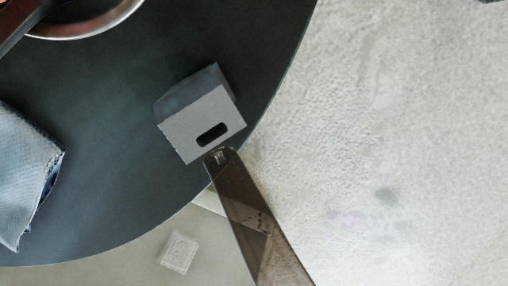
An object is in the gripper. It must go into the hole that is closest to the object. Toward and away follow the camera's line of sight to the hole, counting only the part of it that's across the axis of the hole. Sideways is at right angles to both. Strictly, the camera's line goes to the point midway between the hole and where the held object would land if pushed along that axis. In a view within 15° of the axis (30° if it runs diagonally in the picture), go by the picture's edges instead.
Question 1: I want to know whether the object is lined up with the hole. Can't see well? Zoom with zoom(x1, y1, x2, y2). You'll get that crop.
zoom(150, 90, 280, 220)
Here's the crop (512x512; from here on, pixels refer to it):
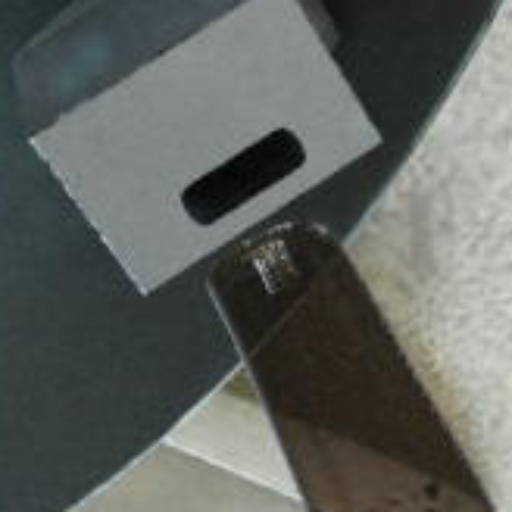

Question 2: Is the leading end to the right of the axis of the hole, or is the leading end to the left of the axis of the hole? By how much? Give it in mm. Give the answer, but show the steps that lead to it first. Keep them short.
Leading end at [263, 247], hole at [243, 177]
Gap along the axis ≈ 31.8 mm
Pushed straight in, it lands at [229, 183]
Its miss has a component of 15.6 px left
Scale that way ≈ 5.32 px/mm
Offset = 15.6 / 5.32 = 2.9 mm
Final answer: 2.9 mm left

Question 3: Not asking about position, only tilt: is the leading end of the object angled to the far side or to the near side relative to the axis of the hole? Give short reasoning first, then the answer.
If it were straight, the object would be seen about 25° from end-on
It's seen about 20° from end-on
Its rear end leans 25 - 20 = 5° to the near side, so its leading end points to the far side
Final answer: far side

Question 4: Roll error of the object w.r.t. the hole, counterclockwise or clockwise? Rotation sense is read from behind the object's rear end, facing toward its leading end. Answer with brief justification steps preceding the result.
Across its leading end, its midline runs from [227, 265] to [299, 229]
Matched to the hole, that would run from [229, 269] to [297, 225]
So it's rolled about 7° clockwise
Final answer: clockwise
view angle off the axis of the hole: 23 deg
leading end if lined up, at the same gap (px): [279, 239]
